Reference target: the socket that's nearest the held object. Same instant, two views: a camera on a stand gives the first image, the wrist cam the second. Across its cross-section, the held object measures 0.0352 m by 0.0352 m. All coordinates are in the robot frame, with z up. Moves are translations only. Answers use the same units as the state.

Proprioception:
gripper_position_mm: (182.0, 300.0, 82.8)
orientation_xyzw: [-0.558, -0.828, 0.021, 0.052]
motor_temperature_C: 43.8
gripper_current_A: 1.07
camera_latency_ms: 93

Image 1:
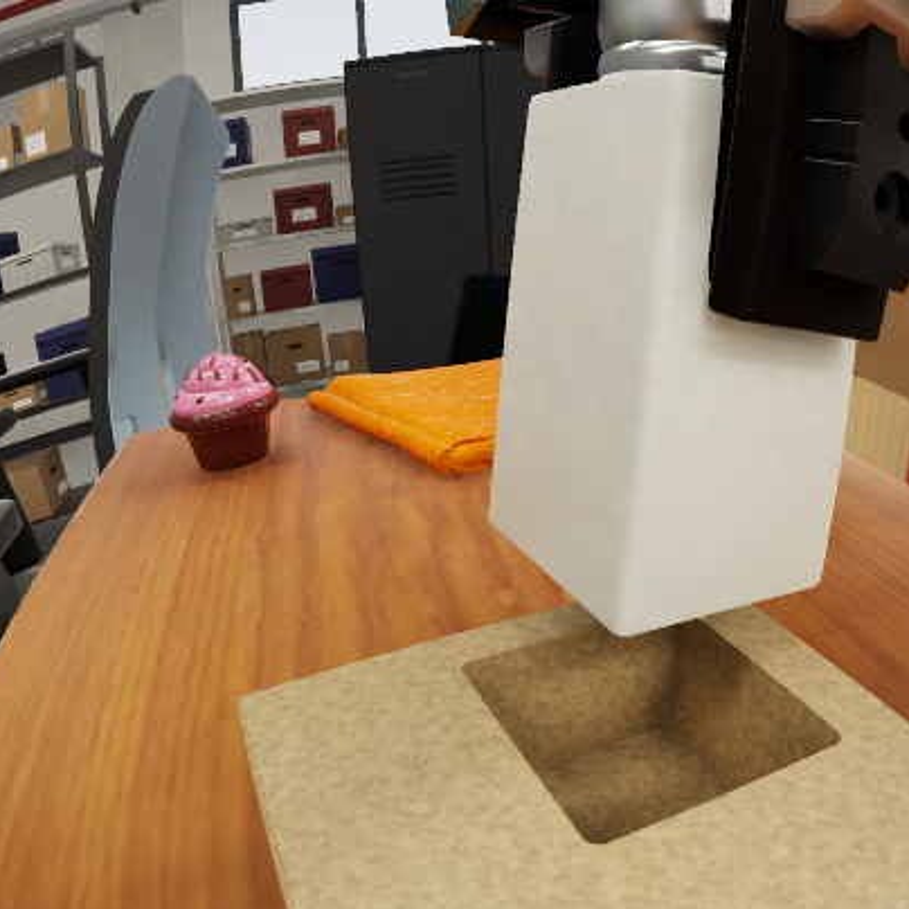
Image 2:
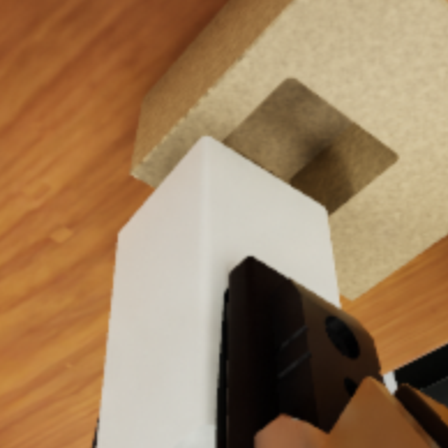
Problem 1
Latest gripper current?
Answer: 1.07 A
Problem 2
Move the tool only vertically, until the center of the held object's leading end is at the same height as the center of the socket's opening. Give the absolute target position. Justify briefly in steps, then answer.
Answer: Now at (182.0, 300.0, 82.8)
Move by (0.0, 0.0, -12.1)
x: 182.0 + 0.0 = 182.0
y: 300.0 + 0.0 = 300.0
z: 82.8 - 12.1 = 70.7
So: (182.0, 300.0, 70.7)
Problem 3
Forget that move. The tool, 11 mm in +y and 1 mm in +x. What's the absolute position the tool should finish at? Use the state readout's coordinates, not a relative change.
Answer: (183.0, 311.0, 82.8)
